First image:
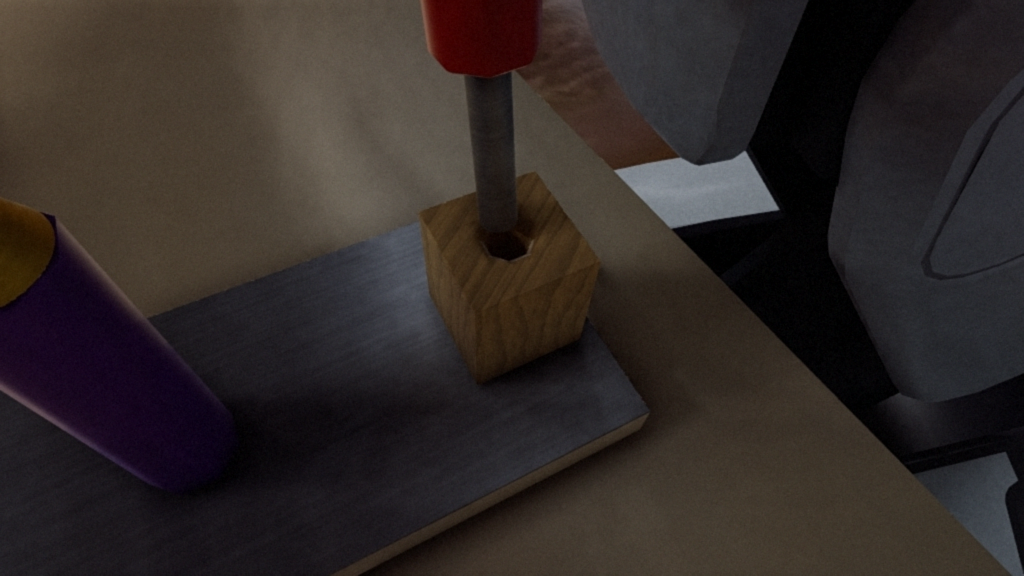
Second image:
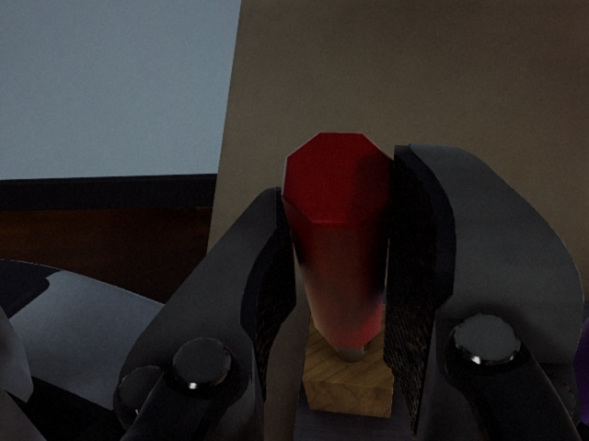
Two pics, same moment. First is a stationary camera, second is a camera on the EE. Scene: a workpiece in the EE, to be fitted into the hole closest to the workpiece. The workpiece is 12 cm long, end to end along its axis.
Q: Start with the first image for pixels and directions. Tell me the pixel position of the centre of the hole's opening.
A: [507, 235]
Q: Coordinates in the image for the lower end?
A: [498, 221]
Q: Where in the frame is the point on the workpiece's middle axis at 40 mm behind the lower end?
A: [485, 50]
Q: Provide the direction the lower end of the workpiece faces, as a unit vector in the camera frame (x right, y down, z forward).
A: [0.04, 0.64, 0.77]
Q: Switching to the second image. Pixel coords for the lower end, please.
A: [351, 351]
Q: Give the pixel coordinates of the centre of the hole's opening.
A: [350, 341]
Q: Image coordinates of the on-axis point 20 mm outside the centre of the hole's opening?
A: [349, 317]
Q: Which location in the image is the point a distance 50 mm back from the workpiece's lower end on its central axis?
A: [347, 306]
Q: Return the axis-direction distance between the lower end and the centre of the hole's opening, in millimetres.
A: 1.1 mm
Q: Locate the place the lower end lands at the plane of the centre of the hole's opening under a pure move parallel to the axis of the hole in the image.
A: [351, 352]
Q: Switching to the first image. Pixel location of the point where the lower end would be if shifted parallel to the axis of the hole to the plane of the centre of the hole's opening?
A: [498, 224]
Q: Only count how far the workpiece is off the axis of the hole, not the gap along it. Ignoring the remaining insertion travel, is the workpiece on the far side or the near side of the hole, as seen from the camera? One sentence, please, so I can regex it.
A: It is on the far side.
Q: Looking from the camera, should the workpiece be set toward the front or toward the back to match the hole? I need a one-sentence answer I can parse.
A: It should be set toward the front.
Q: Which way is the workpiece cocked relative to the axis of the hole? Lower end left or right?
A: right
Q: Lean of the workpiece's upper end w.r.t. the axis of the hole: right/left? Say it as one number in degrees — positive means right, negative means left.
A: -4
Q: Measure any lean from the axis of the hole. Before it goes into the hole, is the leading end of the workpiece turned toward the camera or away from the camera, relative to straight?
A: toward
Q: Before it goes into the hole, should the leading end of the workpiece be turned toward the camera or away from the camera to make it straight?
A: away
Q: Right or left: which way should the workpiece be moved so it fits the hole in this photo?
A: right
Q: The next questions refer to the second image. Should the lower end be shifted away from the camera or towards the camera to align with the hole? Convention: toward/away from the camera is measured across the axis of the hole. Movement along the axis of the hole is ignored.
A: away
